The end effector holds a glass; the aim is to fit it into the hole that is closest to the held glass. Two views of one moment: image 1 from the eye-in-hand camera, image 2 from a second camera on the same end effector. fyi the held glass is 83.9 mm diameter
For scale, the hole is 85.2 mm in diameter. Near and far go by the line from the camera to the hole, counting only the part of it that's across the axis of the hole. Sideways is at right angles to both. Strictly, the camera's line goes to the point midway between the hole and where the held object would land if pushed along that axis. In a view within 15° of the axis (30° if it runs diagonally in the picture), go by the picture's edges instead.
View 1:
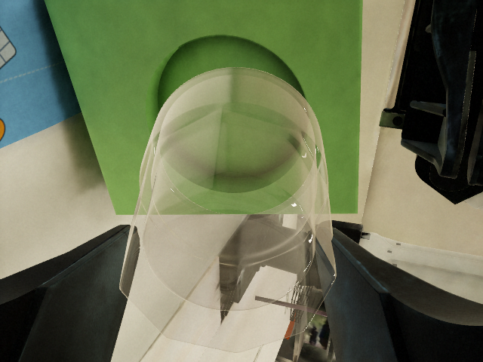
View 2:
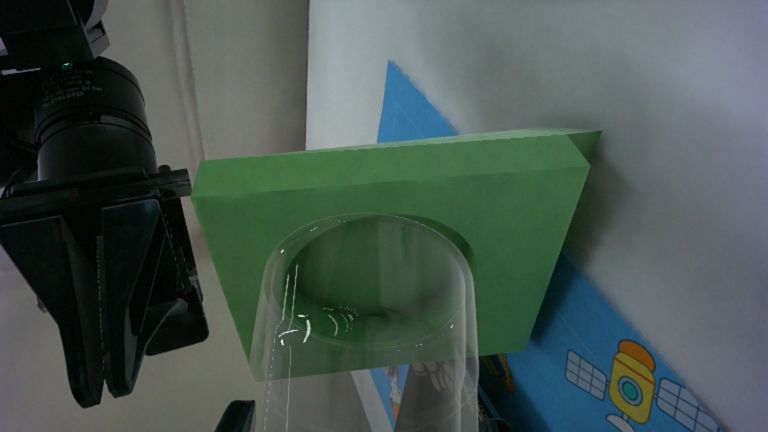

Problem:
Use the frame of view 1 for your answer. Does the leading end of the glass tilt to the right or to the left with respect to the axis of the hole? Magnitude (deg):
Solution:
left, 8°

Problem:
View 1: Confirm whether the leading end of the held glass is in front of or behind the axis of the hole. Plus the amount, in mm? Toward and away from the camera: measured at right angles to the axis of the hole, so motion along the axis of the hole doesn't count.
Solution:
behind, 6.2 mm

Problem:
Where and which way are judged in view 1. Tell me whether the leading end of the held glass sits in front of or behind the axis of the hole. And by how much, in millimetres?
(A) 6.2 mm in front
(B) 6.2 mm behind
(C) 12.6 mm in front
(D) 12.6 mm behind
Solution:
B
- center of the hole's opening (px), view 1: (224, 122)
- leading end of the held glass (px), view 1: (237, 150)
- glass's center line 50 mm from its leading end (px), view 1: (232, 207)
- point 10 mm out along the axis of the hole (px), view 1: (220, 129)
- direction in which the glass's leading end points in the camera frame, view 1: [0.03, -0.51, 0.86]
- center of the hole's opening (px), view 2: (382, 286)
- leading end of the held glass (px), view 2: (368, 290)
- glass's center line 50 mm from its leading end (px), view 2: (362, 408)
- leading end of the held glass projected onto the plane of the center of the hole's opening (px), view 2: (365, 270)
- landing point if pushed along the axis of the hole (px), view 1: (240, 142)
